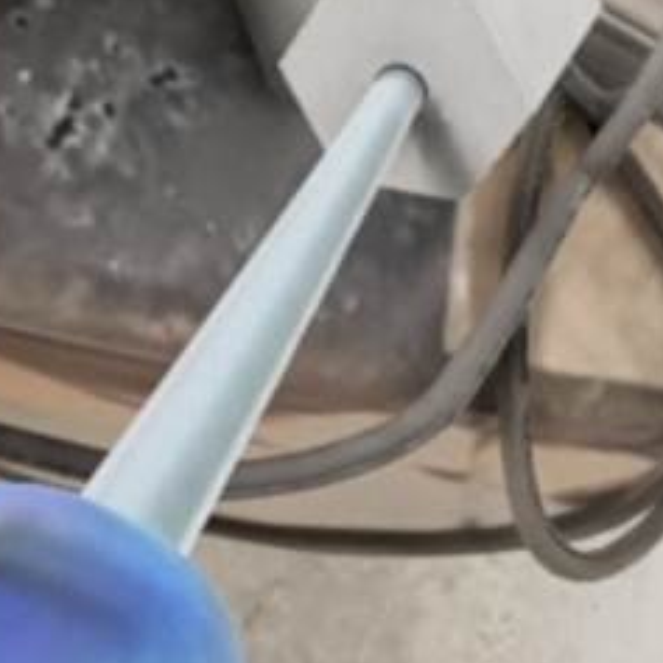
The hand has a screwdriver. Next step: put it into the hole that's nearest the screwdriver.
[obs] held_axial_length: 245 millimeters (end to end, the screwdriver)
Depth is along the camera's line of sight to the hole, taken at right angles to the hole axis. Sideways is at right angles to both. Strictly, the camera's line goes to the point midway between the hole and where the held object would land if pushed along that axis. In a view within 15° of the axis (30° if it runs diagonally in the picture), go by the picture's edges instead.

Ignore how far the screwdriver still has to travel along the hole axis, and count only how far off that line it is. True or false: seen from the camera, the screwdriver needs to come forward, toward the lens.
False
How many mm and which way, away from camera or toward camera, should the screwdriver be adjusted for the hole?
2.0 mm away from the camera.
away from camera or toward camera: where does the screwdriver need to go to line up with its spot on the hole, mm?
away from camera, 2.0 mm
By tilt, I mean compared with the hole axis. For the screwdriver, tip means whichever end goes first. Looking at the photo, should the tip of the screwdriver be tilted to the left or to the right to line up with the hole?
To the right.
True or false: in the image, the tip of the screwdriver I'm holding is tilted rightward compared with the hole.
False
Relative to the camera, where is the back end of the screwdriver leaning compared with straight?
Toward the camera
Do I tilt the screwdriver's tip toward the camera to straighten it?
Yes.
